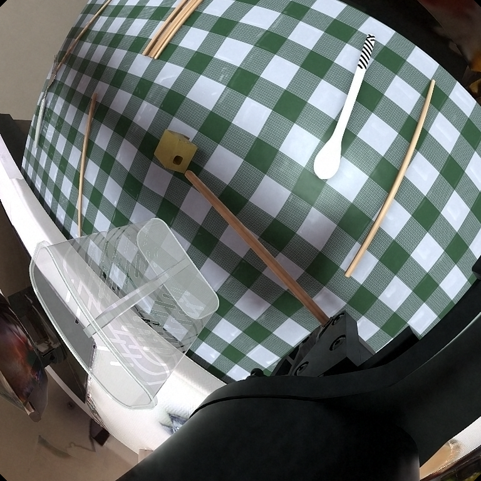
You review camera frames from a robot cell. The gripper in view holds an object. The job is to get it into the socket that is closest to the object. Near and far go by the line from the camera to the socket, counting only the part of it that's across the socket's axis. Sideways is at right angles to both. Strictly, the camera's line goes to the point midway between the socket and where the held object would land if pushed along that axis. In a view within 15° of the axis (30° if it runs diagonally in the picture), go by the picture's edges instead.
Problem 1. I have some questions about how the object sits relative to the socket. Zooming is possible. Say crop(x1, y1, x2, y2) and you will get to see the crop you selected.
crop(140, 130, 240, 230)
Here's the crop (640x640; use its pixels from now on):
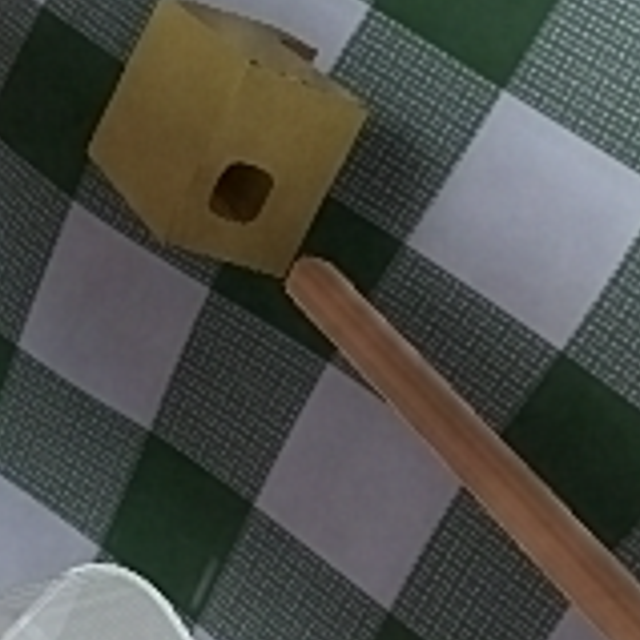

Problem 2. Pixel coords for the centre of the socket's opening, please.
(241, 193)

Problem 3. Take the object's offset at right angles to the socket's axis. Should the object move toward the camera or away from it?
toward

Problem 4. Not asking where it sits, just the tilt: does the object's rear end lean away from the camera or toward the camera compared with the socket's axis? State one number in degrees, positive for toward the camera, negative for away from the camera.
-12.4

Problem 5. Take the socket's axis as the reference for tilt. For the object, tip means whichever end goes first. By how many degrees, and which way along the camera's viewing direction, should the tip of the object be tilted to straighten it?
12.4° away from the camera

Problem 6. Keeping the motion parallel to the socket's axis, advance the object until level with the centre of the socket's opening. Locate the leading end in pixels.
(248, 215)

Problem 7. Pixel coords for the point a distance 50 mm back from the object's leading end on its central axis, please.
(520, 502)

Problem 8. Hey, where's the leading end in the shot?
(303, 272)

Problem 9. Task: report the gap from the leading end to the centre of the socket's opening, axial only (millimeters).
20.8 mm

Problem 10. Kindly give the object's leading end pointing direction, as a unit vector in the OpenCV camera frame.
[-0.63, -0.69, 0.36]

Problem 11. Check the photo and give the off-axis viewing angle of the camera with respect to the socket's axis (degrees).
31.2°
